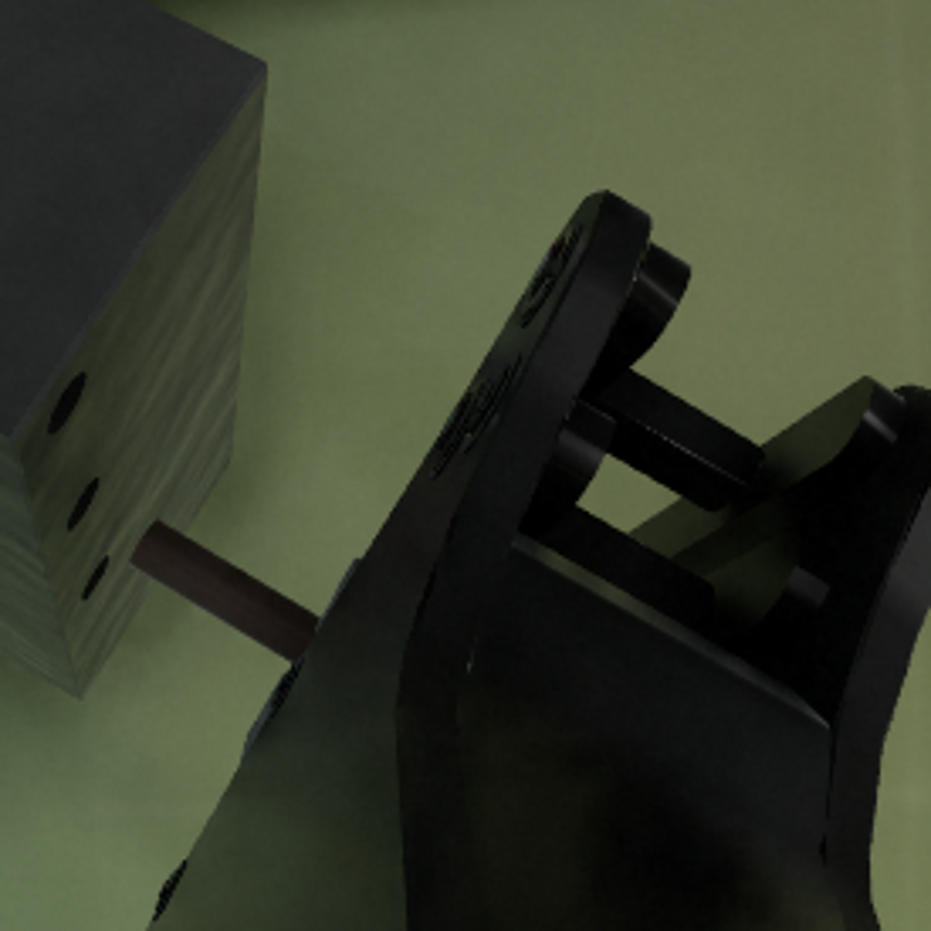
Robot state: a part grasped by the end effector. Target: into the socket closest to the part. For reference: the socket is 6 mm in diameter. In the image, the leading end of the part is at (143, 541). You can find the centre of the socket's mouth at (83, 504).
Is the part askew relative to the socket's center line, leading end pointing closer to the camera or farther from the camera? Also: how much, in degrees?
2° closer
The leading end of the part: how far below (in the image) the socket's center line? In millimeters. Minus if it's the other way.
0
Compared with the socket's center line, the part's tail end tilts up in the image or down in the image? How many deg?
2° down
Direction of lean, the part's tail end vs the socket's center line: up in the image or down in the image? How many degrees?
2° down
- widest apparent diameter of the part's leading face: 54 px
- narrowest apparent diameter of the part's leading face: 7 px
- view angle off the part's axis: 82°
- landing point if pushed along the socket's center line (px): (81, 506)
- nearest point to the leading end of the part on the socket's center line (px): (145, 539)
